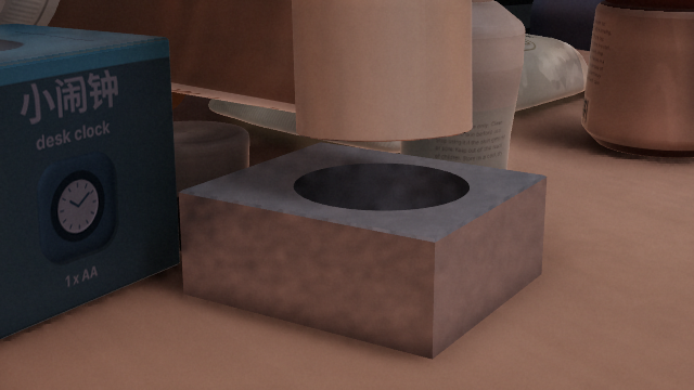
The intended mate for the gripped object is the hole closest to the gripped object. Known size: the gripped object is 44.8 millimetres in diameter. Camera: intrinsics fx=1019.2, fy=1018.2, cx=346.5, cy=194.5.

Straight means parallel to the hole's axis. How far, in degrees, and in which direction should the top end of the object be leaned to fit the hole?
2° to the right
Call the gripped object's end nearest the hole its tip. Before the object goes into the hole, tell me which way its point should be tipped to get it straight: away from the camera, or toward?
Away
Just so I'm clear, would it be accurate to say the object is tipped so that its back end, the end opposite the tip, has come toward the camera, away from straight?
No
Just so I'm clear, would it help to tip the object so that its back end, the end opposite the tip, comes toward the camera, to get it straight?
Yes
